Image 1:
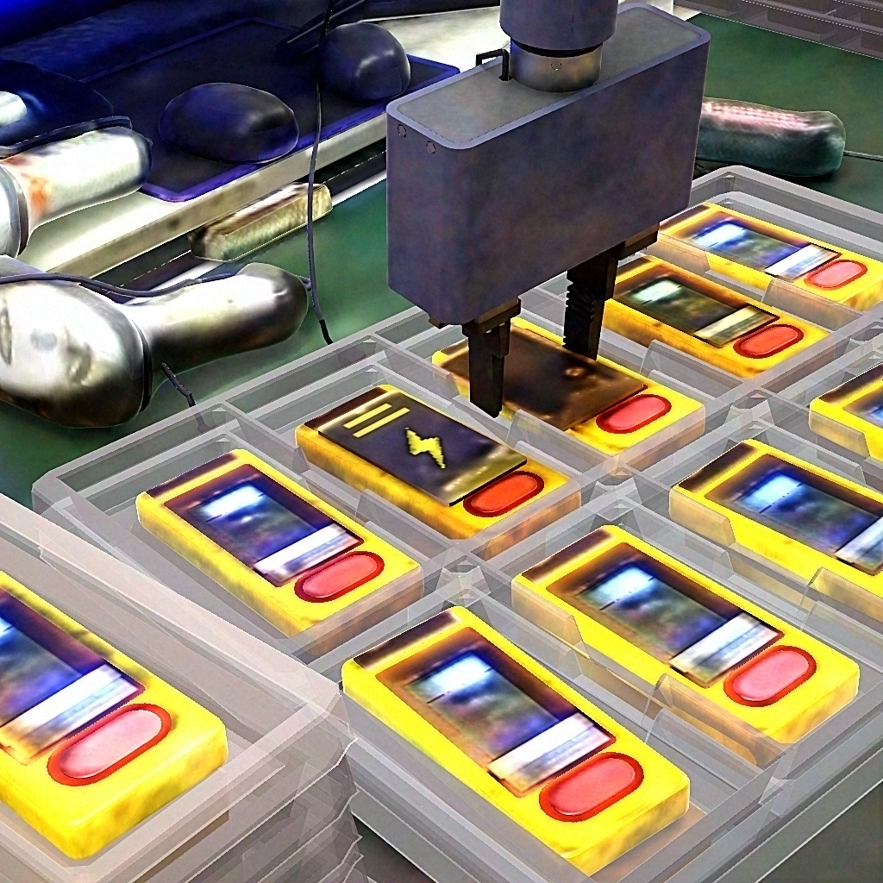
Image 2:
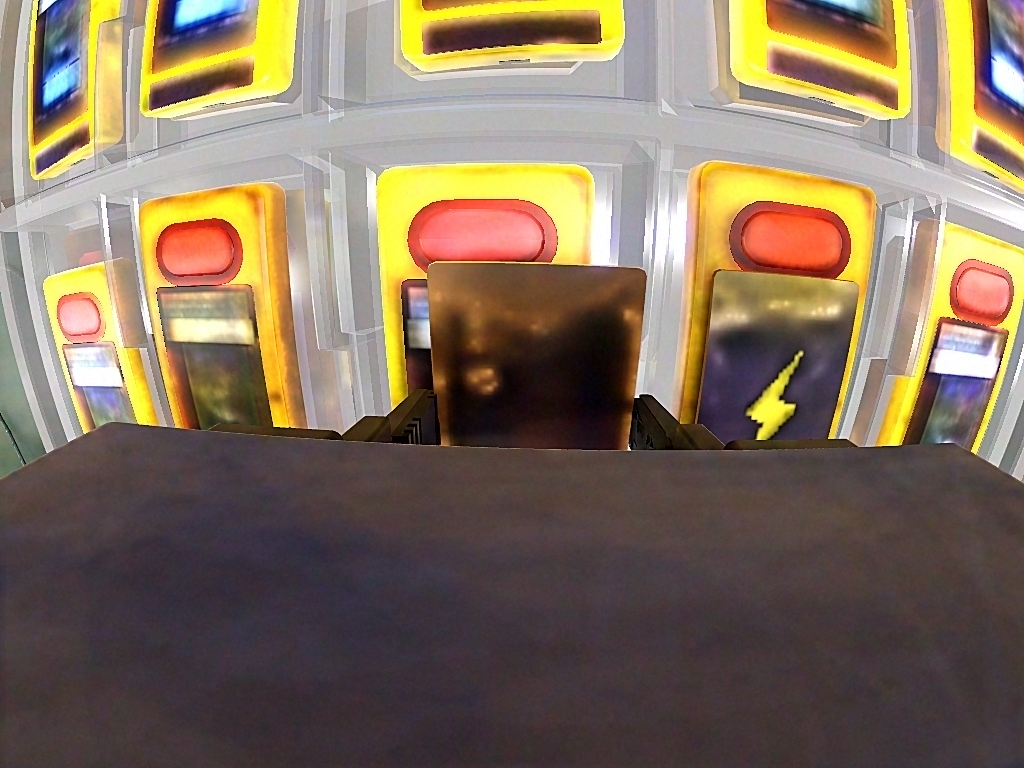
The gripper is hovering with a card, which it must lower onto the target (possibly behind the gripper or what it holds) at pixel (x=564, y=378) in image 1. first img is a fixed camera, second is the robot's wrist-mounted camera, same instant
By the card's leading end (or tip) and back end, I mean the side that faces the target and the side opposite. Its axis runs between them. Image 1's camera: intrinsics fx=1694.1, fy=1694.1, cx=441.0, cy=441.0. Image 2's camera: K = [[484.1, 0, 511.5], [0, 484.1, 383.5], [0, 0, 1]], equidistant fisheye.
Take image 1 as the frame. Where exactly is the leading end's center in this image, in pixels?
(535, 377)

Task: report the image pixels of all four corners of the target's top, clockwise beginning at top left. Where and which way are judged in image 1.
(427, 354), (513, 313), (710, 404), (622, 454)

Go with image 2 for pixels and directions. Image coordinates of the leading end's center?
(533, 417)

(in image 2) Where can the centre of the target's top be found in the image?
(482, 395)

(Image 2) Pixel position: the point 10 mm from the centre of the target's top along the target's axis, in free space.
(477, 411)

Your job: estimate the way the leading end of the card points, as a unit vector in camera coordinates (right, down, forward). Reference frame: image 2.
[0.07, -0.42, 0.91]

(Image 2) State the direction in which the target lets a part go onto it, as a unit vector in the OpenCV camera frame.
[0.09, -0.39, 0.92]

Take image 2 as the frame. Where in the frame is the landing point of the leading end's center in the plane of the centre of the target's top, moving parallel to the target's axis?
(534, 409)

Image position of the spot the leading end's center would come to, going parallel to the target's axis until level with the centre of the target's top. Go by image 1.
(536, 387)

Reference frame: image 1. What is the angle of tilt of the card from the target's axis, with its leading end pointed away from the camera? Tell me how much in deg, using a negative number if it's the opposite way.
0

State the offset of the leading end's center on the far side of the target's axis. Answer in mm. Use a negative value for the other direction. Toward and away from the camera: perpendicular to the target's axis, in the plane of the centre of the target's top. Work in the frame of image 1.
-8

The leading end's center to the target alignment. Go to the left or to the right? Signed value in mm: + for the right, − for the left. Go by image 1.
13

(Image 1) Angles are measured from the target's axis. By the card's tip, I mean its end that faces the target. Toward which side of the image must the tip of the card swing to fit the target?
Left

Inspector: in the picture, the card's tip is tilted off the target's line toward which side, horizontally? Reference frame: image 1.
Right

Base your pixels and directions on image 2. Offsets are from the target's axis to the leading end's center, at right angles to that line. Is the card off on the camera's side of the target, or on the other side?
the other side

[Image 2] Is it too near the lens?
No
